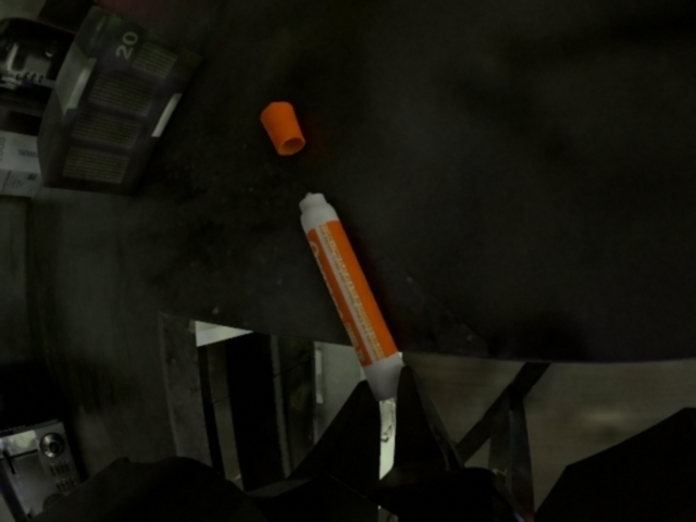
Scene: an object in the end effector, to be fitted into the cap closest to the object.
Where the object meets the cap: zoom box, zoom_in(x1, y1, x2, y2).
zoom_in(240, 90, 450, 300)
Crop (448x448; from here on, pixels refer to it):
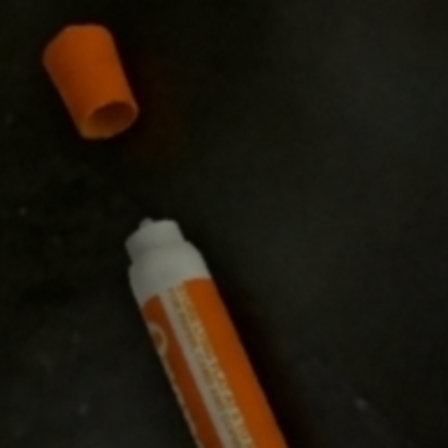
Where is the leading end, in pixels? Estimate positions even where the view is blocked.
(144, 219)
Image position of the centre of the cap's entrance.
(108, 120)
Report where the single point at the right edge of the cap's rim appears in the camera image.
(134, 108)
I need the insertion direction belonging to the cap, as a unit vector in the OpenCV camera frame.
[-0.40, -0.90, 0.18]
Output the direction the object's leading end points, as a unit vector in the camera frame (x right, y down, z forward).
[-0.40, -0.90, 0.19]
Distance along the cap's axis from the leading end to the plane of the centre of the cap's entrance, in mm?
27.0 mm
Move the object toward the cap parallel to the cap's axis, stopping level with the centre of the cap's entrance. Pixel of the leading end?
(104, 126)
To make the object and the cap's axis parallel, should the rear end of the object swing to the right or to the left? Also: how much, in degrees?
right, 1 deg
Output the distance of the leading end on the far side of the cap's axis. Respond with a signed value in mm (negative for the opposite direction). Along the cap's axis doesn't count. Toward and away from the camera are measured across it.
1.9
